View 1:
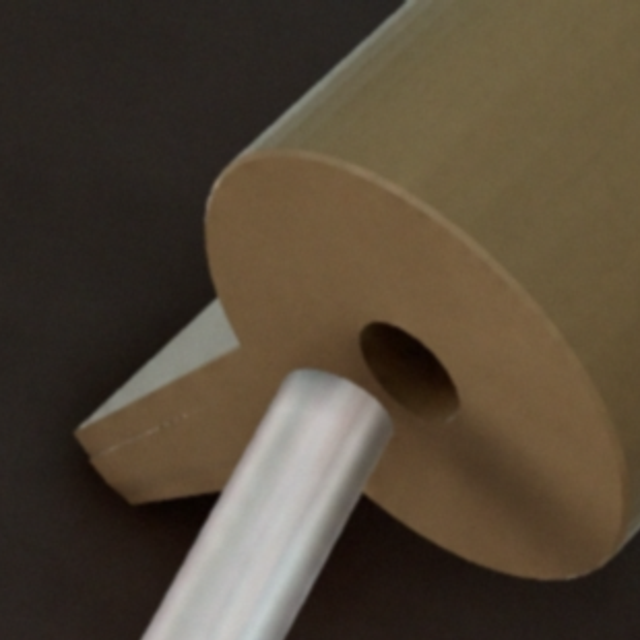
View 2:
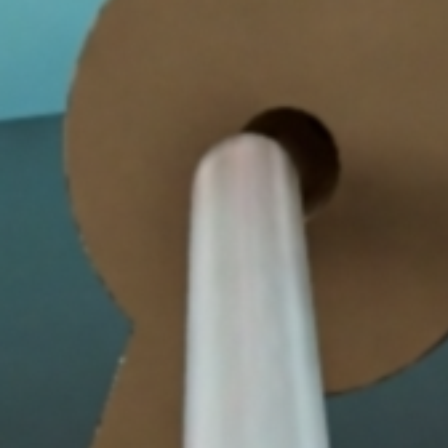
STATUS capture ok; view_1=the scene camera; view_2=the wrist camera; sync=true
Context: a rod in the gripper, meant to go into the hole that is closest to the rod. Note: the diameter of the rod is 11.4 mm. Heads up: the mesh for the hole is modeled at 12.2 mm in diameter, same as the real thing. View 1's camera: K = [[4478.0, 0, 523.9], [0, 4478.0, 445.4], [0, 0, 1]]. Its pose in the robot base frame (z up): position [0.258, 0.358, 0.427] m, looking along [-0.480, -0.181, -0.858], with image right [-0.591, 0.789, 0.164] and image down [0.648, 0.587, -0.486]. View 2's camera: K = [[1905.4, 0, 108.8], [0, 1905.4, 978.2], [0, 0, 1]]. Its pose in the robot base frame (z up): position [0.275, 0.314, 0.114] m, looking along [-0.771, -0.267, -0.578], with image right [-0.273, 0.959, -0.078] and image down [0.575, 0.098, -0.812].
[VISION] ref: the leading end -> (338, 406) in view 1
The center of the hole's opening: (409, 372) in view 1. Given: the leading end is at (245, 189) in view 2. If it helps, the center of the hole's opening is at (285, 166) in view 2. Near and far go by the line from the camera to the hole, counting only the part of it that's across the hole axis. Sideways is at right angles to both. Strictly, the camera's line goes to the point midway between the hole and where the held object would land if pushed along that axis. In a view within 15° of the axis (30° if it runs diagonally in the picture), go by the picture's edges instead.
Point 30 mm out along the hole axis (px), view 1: (203, 574)
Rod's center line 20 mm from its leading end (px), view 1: (247, 575)
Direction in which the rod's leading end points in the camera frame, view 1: [0.41, -0.79, 0.46]
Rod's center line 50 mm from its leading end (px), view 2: (252, 362)
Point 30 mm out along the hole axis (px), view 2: (212, 241)
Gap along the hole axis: 7 mm
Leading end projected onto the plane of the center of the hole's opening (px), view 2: (261, 173)
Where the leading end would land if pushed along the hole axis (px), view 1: (387, 359)
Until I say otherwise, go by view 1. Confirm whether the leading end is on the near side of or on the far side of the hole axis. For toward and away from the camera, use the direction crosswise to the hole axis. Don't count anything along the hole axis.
Far side
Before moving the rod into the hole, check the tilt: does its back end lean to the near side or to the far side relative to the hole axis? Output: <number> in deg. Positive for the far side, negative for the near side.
-0.9
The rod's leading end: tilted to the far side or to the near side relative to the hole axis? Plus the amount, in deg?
Far side, 0.9 deg
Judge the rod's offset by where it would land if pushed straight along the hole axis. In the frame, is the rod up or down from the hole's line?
It's up from the line in the frame.
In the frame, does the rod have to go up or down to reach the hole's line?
It has to go down in the frame.
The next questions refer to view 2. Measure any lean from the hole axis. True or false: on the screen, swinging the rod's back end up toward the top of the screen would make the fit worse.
False
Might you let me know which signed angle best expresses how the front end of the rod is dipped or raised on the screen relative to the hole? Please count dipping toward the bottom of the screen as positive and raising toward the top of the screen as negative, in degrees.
-1.9°
